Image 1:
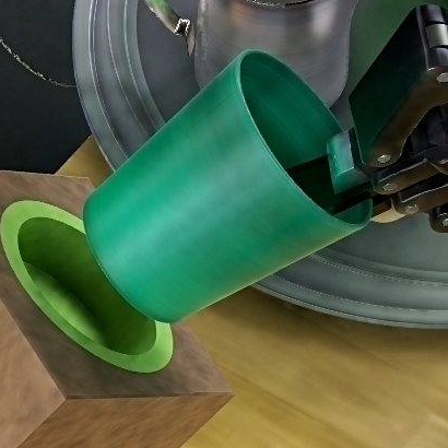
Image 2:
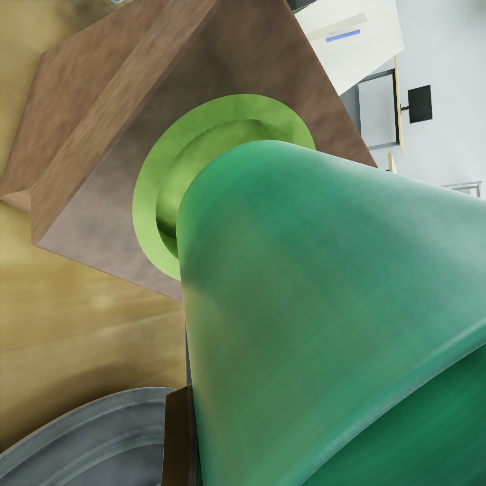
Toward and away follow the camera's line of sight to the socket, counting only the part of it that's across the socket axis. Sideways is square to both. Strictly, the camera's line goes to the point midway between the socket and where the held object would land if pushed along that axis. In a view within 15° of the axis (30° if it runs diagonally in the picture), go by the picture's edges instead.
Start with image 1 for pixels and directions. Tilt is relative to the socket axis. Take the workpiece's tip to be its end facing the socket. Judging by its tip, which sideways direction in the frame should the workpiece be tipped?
Right
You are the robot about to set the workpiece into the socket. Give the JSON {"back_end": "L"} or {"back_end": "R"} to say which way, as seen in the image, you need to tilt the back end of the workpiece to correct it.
{"back_end": "L"}
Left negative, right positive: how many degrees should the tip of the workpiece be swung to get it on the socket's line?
9°
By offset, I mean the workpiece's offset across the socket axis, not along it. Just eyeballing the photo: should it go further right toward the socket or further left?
It should go further left.
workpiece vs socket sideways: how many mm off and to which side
4.8 mm, right
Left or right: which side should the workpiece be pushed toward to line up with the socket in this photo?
left
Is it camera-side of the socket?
Yes.
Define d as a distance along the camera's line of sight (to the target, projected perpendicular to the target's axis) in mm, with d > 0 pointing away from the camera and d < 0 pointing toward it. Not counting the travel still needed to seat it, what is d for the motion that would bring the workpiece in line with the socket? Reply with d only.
3.0
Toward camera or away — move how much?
3.0 mm away from the camera.
